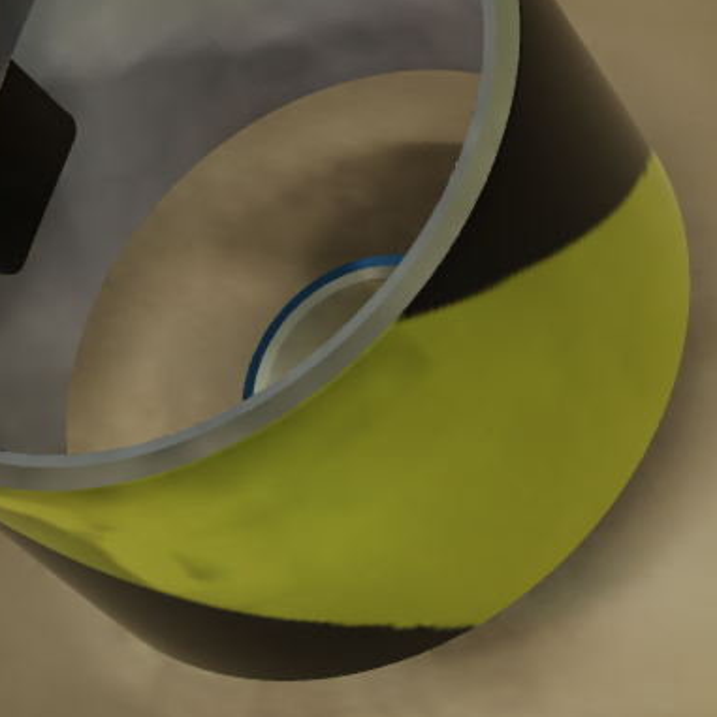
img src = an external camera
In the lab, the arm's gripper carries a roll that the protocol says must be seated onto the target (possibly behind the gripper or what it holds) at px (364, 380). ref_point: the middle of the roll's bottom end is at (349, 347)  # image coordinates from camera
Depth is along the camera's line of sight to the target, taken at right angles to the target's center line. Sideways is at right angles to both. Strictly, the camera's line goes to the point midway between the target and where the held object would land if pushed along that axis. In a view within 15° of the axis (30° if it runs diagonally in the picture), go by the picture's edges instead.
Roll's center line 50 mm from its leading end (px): (152, 132)
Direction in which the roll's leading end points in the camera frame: [0.41, 0.43, 0.80]
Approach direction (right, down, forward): [0.43, 0.38, 0.82]
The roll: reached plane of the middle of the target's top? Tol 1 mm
No
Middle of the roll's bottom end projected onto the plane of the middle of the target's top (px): (372, 368)
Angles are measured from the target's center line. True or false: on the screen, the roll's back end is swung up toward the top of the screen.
True
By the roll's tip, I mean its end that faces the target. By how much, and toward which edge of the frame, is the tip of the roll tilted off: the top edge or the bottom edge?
3° toward the bottom edge
